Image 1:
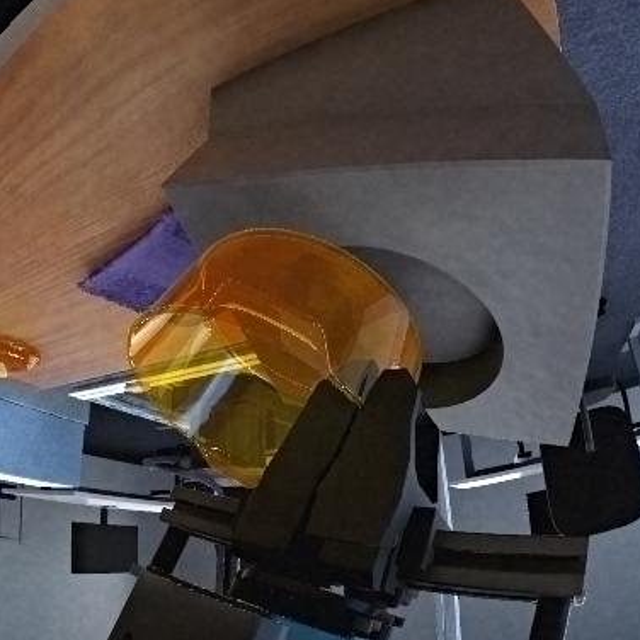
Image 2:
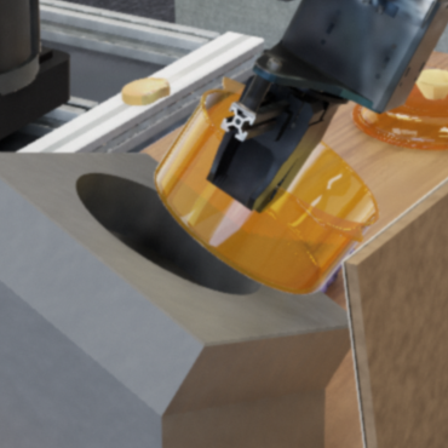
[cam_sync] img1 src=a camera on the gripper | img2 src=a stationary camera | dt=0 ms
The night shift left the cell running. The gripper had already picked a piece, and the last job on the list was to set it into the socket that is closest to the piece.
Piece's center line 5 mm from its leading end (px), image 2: (243, 221)
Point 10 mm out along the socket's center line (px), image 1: (373, 363)

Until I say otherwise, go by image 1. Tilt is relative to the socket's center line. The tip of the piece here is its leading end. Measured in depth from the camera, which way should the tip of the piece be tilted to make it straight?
Toward the camera

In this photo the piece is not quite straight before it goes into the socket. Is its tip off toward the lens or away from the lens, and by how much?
Away from the lens, 4°
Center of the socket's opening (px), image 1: (382, 340)
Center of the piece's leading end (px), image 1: (303, 328)
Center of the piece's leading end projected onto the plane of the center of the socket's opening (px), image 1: (315, 305)

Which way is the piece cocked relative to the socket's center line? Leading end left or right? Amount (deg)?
2° right

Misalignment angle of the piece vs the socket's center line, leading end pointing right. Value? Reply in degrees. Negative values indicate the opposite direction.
2
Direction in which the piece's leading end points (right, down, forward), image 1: [0.45, -0.62, 0.64]
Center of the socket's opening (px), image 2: (169, 232)
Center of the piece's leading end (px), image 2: (236, 231)
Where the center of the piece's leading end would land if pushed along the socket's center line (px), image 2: (223, 253)

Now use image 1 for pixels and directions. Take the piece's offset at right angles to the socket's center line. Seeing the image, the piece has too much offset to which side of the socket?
The left

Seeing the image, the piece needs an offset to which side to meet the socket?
The right
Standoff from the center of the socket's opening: 10.7 mm

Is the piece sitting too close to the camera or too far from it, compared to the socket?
Too close

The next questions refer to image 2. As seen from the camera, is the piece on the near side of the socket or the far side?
far

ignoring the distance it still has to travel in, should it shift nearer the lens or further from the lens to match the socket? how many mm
nearer the lens, 12.9 mm

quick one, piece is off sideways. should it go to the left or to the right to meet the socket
to the left

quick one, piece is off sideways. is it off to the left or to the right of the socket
to the right
